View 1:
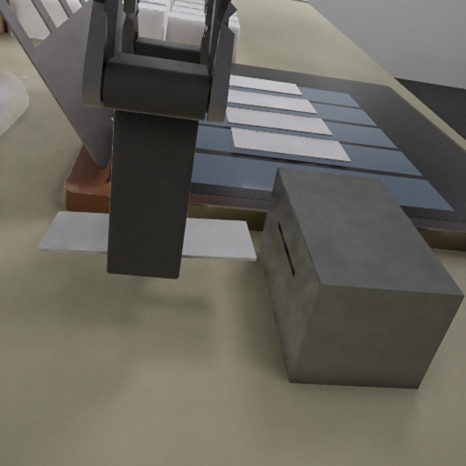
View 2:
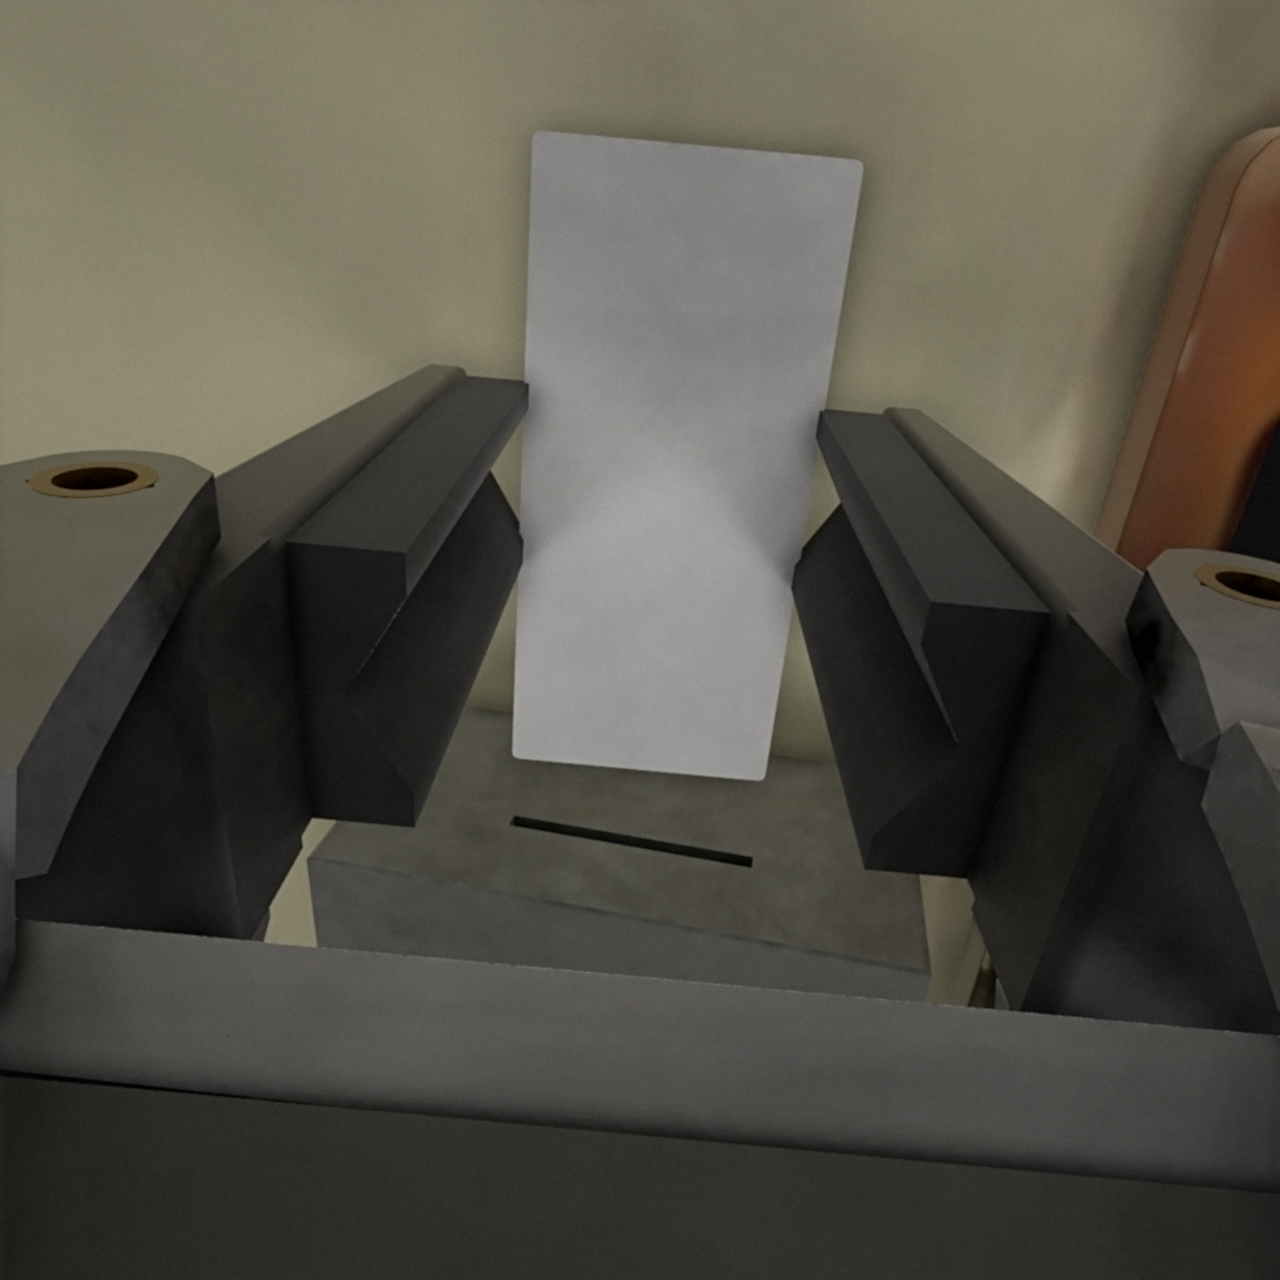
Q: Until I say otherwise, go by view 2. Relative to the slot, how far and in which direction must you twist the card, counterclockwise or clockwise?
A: Twist it 8° clockwise.
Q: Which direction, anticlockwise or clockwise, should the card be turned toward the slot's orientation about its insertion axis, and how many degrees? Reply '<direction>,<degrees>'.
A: clockwise,8
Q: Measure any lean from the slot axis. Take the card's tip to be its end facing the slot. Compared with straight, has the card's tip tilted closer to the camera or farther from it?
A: Closer to the camera.
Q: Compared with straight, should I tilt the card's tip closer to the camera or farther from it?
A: Farther from the camera.
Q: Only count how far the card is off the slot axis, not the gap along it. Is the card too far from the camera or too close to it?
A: Too close to the camera, by 1.7 mm.
